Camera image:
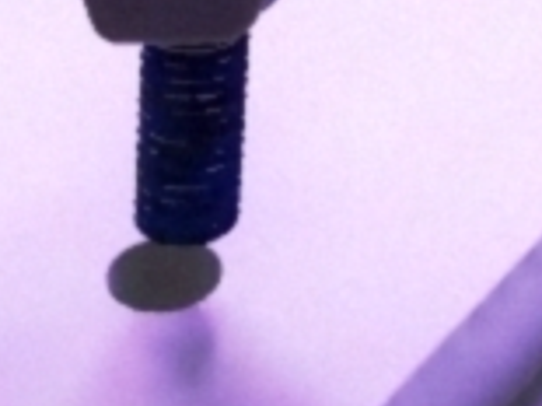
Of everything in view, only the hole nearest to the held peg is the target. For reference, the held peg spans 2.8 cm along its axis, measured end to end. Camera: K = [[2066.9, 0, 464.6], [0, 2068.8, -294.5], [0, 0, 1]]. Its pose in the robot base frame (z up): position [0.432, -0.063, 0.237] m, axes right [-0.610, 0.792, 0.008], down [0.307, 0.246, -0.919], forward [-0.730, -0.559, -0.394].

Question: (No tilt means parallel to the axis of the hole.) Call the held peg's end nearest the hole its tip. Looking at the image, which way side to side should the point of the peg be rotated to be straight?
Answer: Right

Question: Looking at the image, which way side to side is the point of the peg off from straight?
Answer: Left

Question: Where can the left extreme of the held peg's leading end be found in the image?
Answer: [133, 220]

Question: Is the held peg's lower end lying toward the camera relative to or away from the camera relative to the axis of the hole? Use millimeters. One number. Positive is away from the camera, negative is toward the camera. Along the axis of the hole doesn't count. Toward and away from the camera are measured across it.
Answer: -3

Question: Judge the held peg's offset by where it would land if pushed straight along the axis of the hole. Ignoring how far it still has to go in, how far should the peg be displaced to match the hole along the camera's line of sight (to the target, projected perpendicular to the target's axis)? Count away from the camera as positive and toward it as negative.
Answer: +3 mm

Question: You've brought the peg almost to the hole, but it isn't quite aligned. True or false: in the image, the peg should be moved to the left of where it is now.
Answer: True

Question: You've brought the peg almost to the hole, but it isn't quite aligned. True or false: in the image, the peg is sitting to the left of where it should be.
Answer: False

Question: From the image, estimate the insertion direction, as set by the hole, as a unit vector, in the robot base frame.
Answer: [0.00, 0.00, -1.00]

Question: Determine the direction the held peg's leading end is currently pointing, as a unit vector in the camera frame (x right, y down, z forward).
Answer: [-0.09, 0.93, 0.34]

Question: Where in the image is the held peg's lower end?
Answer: [186, 219]

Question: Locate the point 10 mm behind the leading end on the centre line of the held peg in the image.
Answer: [192, 104]

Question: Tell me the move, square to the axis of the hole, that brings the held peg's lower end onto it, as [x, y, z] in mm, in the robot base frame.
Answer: [-0.6, -3.5, 0.0]

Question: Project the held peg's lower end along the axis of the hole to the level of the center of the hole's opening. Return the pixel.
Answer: [190, 294]

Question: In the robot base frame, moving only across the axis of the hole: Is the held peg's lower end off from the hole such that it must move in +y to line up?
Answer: no

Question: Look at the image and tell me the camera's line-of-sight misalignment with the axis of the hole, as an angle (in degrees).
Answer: 52
